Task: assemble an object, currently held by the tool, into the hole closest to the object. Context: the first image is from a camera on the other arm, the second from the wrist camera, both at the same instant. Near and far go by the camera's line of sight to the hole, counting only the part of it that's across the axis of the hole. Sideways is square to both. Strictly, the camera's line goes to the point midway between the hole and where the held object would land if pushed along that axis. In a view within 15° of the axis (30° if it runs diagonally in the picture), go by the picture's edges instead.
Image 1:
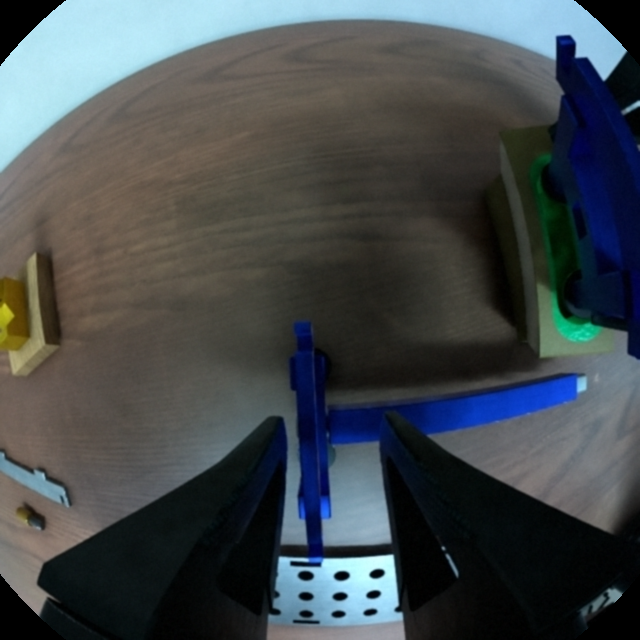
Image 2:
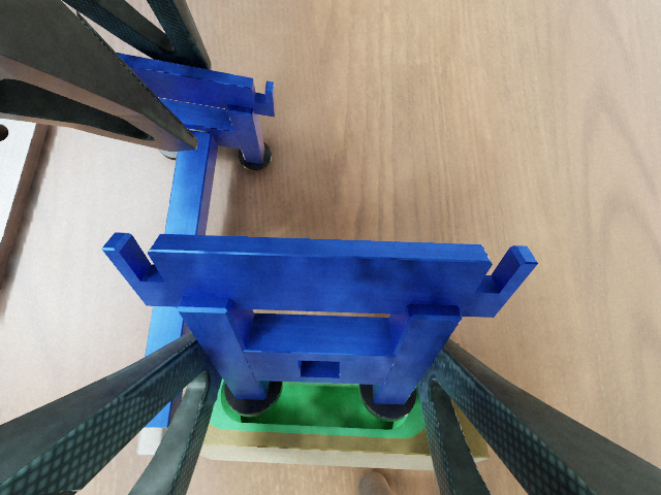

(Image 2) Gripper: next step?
Tilt the object's tail end 3° toward the camera, pivoting on its leading end. Move the object 2 mm left. Then push it straight in.
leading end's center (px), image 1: (574, 237)
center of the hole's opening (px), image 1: (572, 242)
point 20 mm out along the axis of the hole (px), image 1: (584, 234)
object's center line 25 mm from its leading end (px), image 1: (587, 225)
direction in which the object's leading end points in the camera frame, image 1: [0.61, -0.08, 0.79]
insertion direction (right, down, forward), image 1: [0.58, -0.07, 0.81]
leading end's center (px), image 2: (320, 388)
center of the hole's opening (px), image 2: (316, 390)
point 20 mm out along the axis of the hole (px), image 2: (315, 374)
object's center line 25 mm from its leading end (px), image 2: (320, 362)
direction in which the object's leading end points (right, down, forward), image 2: [-0.02, 0.70, 0.71]
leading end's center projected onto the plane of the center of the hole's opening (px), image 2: (320, 391)
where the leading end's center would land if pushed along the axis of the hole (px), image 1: (572, 238)
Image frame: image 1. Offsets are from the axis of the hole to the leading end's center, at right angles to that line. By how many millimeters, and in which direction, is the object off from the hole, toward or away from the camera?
1 mm away from the camera
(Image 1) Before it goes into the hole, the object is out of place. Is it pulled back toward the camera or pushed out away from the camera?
Pushed out
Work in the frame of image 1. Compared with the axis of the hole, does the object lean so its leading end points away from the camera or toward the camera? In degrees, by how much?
2° away
